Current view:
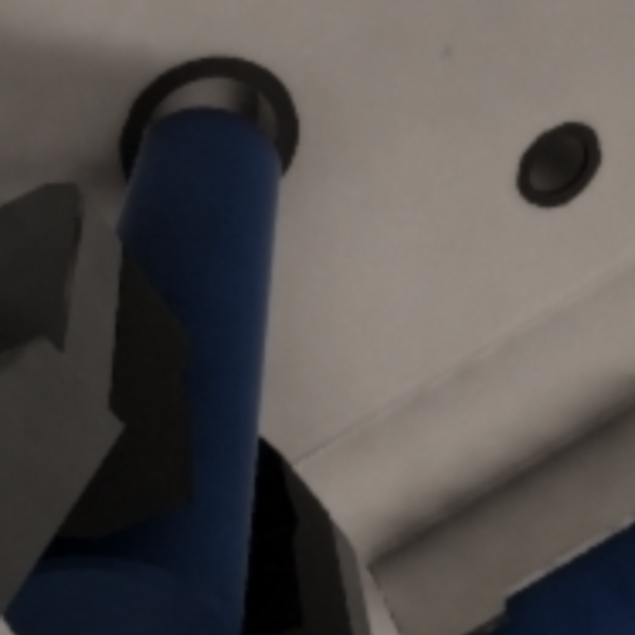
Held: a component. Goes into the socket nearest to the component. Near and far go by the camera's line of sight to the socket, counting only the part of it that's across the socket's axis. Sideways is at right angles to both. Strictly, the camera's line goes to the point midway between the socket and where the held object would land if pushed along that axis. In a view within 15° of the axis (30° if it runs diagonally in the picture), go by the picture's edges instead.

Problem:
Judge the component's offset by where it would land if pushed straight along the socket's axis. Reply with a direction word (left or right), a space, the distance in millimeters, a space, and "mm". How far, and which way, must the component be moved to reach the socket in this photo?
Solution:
right 1 mm

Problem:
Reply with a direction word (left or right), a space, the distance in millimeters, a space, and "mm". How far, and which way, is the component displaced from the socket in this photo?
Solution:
left 1 mm

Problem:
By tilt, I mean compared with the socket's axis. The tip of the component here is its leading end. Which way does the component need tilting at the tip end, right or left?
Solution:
Left

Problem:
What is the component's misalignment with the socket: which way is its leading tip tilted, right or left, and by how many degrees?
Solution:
Right, 22 degrees

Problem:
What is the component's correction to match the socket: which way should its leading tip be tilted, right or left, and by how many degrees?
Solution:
Left, 22 degrees

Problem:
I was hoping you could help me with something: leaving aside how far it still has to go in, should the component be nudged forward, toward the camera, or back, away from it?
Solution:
back

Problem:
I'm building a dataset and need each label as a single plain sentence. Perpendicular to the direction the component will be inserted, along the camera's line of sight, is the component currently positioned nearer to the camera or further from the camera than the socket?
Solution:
It is positioned nearer to the camera.

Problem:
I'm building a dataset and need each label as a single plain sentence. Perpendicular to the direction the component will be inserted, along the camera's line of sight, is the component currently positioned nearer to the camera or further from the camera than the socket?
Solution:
It is positioned nearer to the camera.
